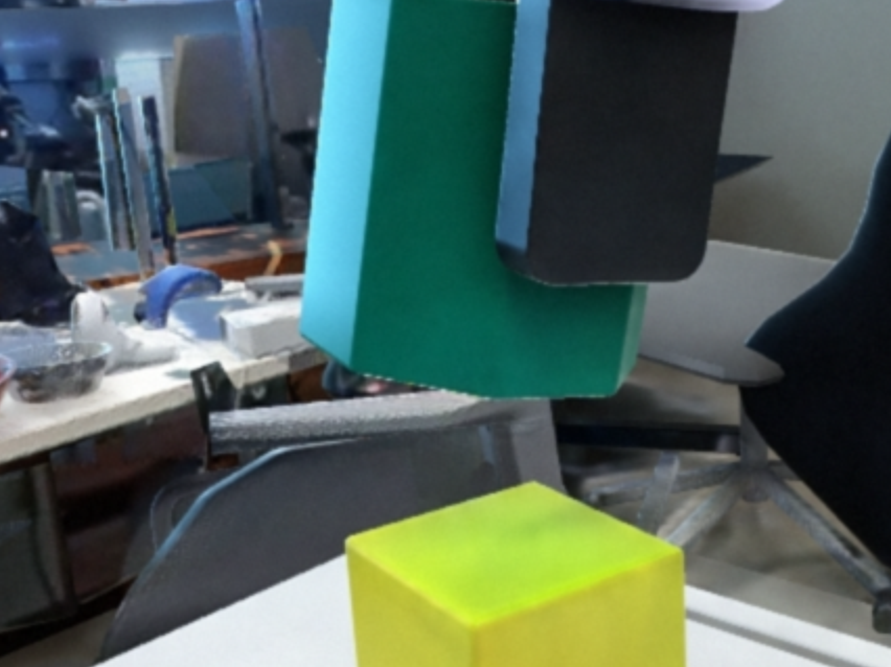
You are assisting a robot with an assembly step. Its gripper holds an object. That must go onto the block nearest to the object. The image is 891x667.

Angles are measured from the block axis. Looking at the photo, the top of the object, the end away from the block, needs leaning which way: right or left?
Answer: left
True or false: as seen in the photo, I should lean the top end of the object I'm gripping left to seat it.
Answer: True
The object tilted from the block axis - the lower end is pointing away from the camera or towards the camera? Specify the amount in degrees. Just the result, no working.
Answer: towards, 1°
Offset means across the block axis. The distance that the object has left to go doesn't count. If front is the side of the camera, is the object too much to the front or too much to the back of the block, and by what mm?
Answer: Too much to the back, 5.6 mm.
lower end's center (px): (471, 353)
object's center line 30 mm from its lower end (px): (505, 97)
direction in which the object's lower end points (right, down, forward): [-0.13, 0.97, 0.21]
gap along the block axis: 21.7 mm
